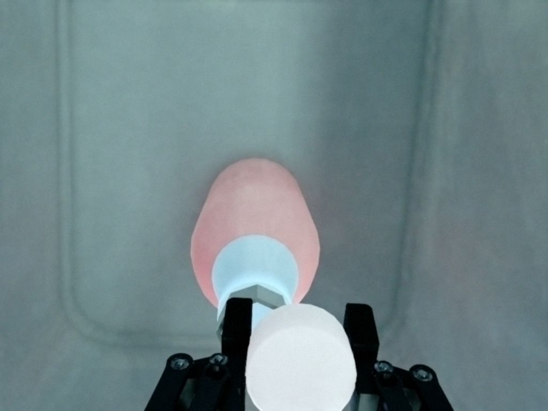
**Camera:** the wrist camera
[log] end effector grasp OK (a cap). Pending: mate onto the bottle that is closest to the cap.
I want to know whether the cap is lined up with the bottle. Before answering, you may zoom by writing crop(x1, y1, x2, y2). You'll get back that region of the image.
crop(140, 141, 410, 411)
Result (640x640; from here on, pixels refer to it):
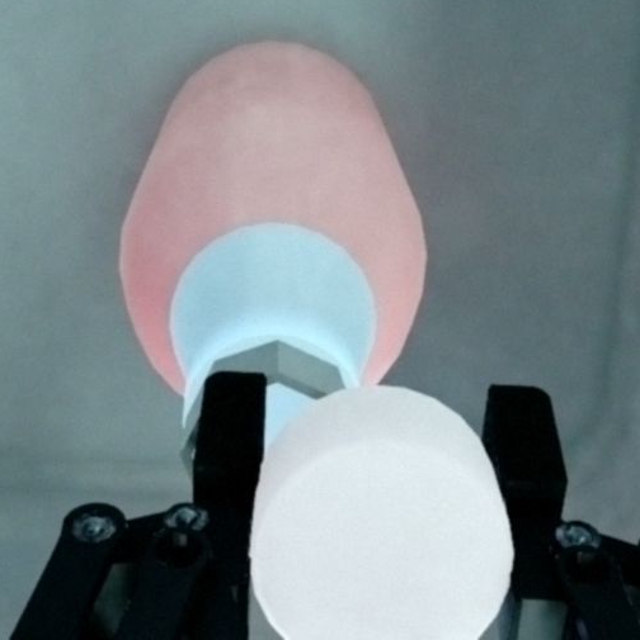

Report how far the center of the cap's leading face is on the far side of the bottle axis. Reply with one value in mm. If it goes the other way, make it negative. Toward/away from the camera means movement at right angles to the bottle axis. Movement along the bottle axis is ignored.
0

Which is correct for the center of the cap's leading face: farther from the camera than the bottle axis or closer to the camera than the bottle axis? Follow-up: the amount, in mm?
0 mm

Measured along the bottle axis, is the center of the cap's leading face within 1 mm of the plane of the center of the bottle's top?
No

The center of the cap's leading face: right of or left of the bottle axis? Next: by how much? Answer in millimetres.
Right, 13 mm

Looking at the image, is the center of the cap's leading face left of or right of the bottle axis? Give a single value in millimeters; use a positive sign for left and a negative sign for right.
-13

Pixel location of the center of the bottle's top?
[272, 459]

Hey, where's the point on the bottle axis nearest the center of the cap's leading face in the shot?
[272, 510]

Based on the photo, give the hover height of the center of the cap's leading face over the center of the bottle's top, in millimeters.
15 mm

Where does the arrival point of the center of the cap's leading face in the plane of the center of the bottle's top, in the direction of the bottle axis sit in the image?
[367, 449]

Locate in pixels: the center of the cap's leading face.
[375, 499]

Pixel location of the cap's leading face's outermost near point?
[367, 384]

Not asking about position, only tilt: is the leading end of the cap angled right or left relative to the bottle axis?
Right

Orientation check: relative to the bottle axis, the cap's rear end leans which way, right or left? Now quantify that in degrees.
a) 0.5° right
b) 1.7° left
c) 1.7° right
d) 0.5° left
b
